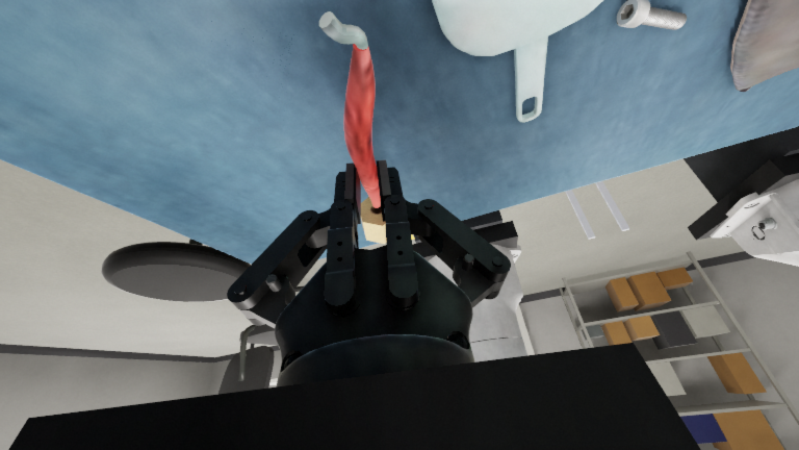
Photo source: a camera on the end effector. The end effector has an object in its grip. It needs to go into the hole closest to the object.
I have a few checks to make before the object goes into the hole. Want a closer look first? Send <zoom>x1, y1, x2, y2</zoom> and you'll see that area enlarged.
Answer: <zoom>330, 140, 440, 250</zoom>
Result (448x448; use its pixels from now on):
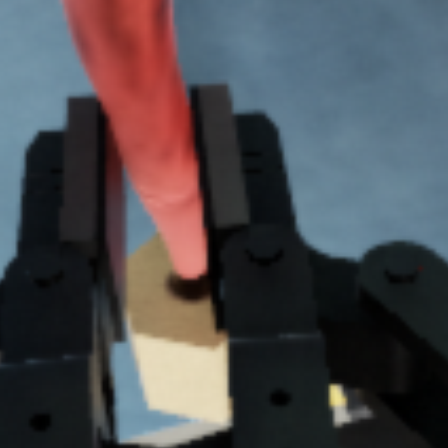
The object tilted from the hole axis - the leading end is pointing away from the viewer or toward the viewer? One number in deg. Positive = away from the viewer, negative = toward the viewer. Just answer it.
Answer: +16
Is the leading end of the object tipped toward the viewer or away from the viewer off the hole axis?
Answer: Away
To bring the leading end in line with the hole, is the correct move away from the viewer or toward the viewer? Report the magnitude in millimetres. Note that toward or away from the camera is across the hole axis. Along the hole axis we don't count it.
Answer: Away, 1.8 mm
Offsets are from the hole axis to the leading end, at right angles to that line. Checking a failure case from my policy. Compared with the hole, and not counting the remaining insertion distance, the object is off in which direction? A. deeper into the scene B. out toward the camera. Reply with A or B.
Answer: B
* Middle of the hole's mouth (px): (193, 282)
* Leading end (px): (190, 261)
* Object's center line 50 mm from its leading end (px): (175, 177)
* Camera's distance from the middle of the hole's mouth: 28.3 cm
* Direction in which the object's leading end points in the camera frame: [-0.02, 0.25, 0.97]
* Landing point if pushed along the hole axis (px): (193, 289)
